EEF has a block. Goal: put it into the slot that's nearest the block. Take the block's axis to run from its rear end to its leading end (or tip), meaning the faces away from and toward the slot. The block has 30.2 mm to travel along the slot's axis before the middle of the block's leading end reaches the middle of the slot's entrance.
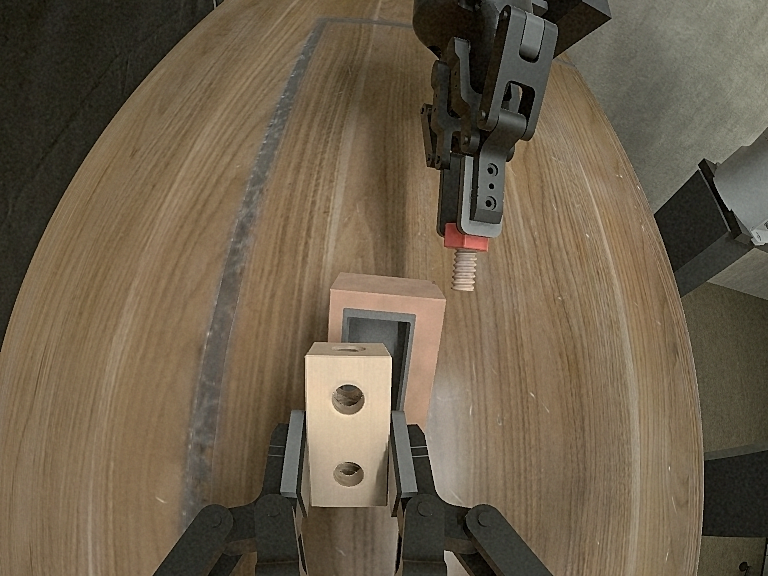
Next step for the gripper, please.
Tilt the block's rear end 4 degrees left and 14 degrees to the far side, pivoting on its leading end. Twist it 3 degrees clockwise, as seen from its rear end. Shift the block 10.0 mm right and 2.6 mm to the near side. Then slide it straight in.

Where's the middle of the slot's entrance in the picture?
[373, 376]

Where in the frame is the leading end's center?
[348, 411]

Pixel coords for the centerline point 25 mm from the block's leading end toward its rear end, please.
[348, 434]

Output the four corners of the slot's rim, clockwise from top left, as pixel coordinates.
[347, 316], [410, 322], [396, 428], [341, 423]

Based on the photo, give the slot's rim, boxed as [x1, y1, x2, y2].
[341, 316, 410, 428]

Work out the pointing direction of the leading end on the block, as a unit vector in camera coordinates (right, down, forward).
[-0.10, 0.00, 1.00]

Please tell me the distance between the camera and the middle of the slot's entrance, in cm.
18.2 cm

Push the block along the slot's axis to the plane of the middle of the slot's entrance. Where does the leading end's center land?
[353, 379]
